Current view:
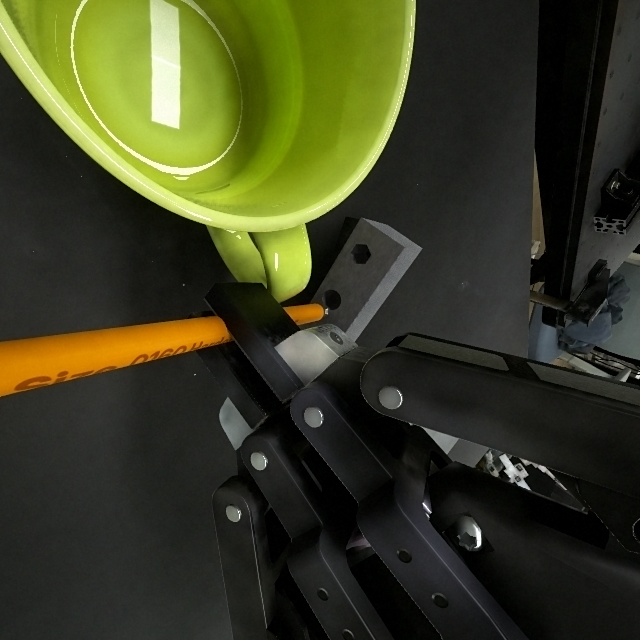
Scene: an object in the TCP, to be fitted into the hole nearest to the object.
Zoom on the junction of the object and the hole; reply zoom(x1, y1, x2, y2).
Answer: zoom(250, 240, 350, 340)
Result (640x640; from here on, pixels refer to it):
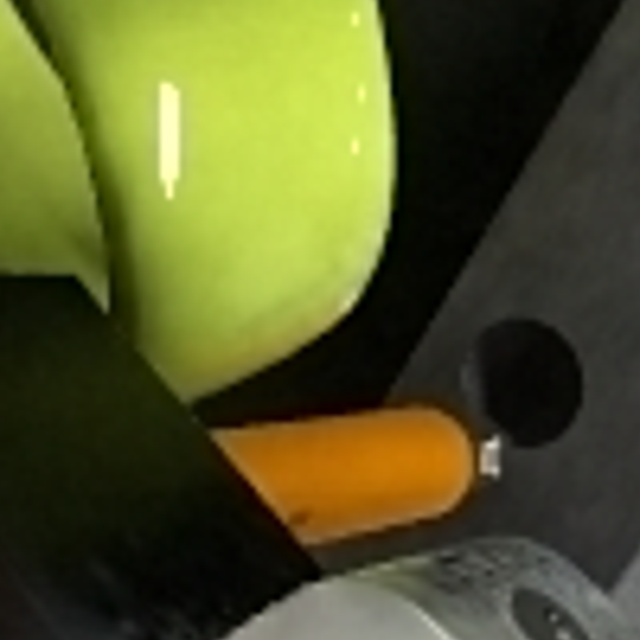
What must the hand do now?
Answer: Swing the object's rear end 4 degrees toward the bottom of the picture and 3 degrees further from the camera, pivoting on its leading end. Move the object 4 mm toward the top of the picture and 4 mm nearer to the camera. Then push it straight in.
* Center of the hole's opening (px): (522, 383)
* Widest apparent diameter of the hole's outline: 132 px
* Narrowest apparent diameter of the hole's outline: 118 px
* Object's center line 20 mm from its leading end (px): (364, 472)
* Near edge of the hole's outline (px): (579, 362)
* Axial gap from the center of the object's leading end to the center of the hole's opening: 2 mm
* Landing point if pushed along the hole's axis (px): (500, 444)
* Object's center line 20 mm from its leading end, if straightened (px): (356, 499)
